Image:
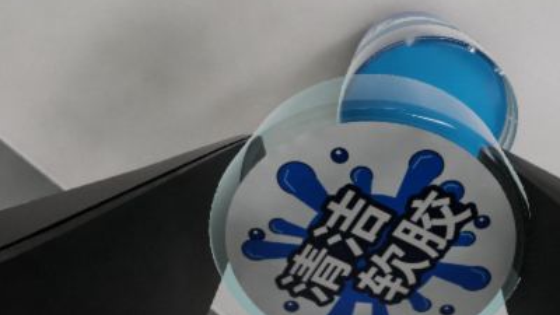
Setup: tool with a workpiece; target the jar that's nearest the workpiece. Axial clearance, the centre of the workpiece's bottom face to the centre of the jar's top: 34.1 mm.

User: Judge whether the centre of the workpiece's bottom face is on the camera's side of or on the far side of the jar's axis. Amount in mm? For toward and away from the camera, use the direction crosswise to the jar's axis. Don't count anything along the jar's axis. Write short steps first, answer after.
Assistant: Leading end at (374, 200), jar at (428, 127)
Gap along the axis ≈ 34.1 mm
Pushed straight on, it lands at (377, 134)
Its miss has a component of 1.2 px away from the camera
Scale that way ≈ 2.59 px/mm
Offset = 1.2 / 2.59 = 0.5 mm
Answer: 0.5 mm to the far side
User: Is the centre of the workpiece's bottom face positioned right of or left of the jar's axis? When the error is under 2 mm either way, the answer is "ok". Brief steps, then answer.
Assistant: Leading end at (374, 200), jar at (428, 127)
Gap along the axis ≈ 34.1 mm
Pushed straight on, it lands at (377, 134)
Its miss has a component of 51.0 px left
Scale that way ≈ 2.88 px/mm
Offset = 51.0 / 2.88 = 17.7 mm
Answer: left
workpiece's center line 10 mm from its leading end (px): (372, 230)
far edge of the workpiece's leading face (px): (389, 297)
